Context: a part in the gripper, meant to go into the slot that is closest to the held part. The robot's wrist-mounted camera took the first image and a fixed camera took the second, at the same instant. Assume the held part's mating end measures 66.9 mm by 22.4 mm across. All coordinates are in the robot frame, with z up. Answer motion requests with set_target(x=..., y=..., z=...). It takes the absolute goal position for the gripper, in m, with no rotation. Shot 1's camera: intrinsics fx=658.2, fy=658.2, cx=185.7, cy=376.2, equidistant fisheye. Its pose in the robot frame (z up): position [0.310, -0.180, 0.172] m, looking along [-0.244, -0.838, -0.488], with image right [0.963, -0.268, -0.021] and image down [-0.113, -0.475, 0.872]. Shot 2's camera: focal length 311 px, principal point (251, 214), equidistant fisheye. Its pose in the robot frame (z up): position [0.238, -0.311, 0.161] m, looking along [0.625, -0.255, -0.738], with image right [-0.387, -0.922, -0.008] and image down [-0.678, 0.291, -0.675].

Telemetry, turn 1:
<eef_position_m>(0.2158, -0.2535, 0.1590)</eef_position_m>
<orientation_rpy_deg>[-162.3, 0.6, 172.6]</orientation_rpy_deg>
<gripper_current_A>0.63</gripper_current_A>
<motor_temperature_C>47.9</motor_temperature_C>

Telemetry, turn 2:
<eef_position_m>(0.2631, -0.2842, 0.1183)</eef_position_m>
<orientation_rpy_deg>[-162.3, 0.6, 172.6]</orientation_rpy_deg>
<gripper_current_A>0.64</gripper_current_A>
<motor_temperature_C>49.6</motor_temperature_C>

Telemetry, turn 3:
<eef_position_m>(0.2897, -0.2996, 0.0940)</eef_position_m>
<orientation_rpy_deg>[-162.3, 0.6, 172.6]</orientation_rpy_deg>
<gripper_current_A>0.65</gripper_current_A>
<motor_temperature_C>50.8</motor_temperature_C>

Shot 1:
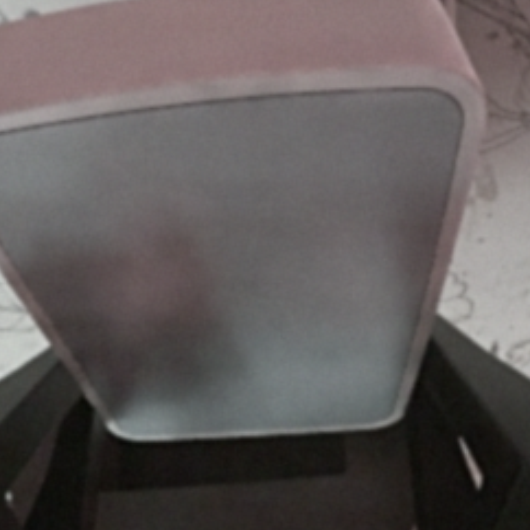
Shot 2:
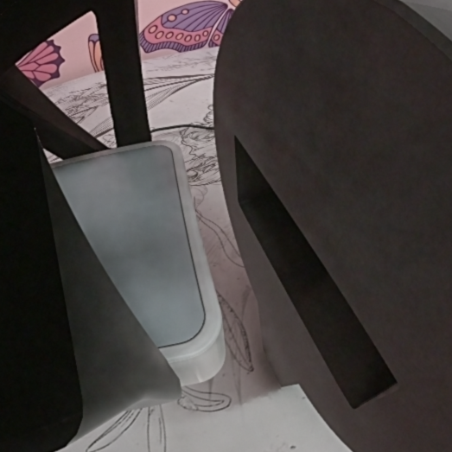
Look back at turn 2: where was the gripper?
(0.2631, -0.2842, 0.1183)
